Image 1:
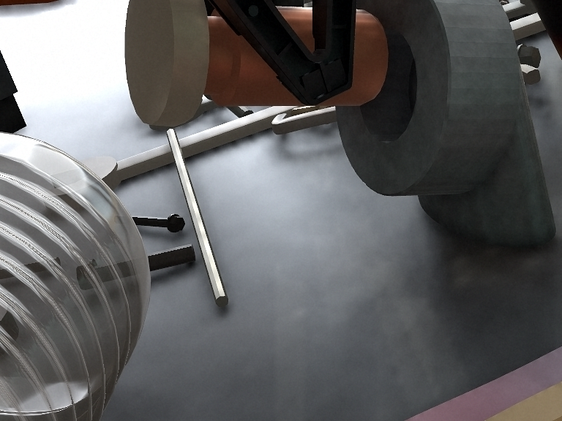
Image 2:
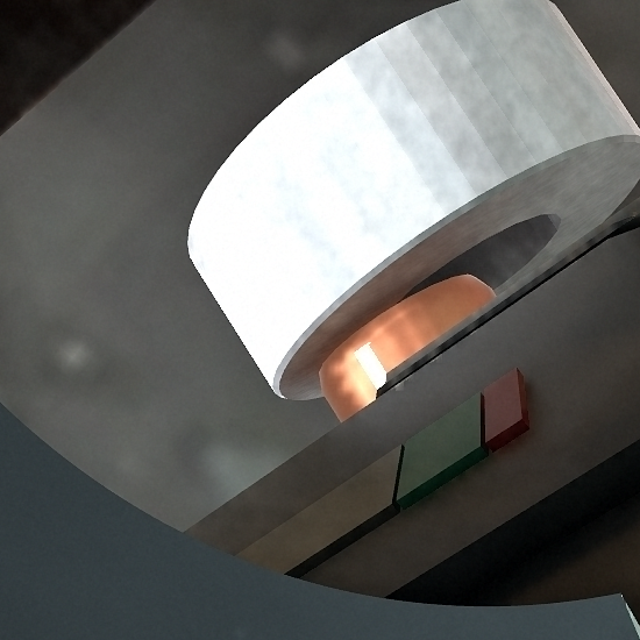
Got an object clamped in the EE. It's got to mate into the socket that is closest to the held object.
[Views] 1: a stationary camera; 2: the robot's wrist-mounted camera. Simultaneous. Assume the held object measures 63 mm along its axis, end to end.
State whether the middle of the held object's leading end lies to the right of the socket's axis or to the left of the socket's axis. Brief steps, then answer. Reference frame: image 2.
Leading end at (398, 327), socket at (466, 282)
Gap along the axis ≈ 1.1 mm
Pushed straight in, it lands at (393, 320)
Its miss has a component of 81.5 px left
Scale that way ≈ 7.5 px/mm
Offset = 81.5 / 7.5 = 10.9 mm
=> Left
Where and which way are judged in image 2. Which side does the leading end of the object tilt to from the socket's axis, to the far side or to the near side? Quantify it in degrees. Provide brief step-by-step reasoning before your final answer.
If it were straight, the object would be seen about 78° from end-on
It's seen about 78° from end-on
Its tail end leans 78 - 78 = 0°
=> 0°
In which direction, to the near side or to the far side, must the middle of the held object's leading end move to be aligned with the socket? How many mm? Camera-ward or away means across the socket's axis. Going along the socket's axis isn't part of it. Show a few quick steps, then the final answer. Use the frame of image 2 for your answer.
Image 2: leading end at (398, 327), socket at (466, 282)
Image 1: leading end at (365, 57), socket at (386, 85)
Let g be the gap along the axis, d the offset away from image 2's camera, and s the offset to the right in image 2
s ≈ -10.9 mm
In image 2 it looks -0.1 mm out along the axis: 0.98 g + 0.21 d + 0.01 s = -0.1
In image 1 it looks -7.3 mm across the axis (down is positive): 0.97 d + 0.25 s = -7.3
Solving: g = 1.0 mm, d = -4.7 mm
=> Far side, 4.7 mm
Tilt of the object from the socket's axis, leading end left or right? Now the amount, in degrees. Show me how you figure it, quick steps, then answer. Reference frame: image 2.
Leading end at (398, 327)
10 mm back along its center line: (438, 391)
If it were straight, that would be at (439, 391)
The difference has a component of 0.4 px left
At about 7.66 px/mm, that's 0.4 / 7.66 = 0.1 mm
Its tail end leans asin(0.1 / 10) = 1° that way, so its leading end points right
=> Right, 1°
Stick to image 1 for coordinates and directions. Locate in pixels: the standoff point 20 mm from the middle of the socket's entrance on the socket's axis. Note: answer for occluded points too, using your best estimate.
(319, 84)
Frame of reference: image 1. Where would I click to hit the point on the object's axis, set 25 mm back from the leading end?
(282, 56)
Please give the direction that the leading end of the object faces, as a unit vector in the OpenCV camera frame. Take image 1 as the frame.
[0.91, -0.04, 0.42]
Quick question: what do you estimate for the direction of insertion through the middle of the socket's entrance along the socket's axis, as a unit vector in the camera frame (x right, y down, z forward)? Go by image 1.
[0.90, -0.04, 0.43]
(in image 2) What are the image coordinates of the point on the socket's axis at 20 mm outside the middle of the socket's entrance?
(546, 405)
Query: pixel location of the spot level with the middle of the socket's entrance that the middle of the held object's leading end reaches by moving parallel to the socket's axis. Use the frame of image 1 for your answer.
(369, 58)
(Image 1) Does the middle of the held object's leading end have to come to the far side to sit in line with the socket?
No
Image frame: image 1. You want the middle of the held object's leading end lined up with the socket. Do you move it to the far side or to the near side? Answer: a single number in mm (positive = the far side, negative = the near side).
-9.4
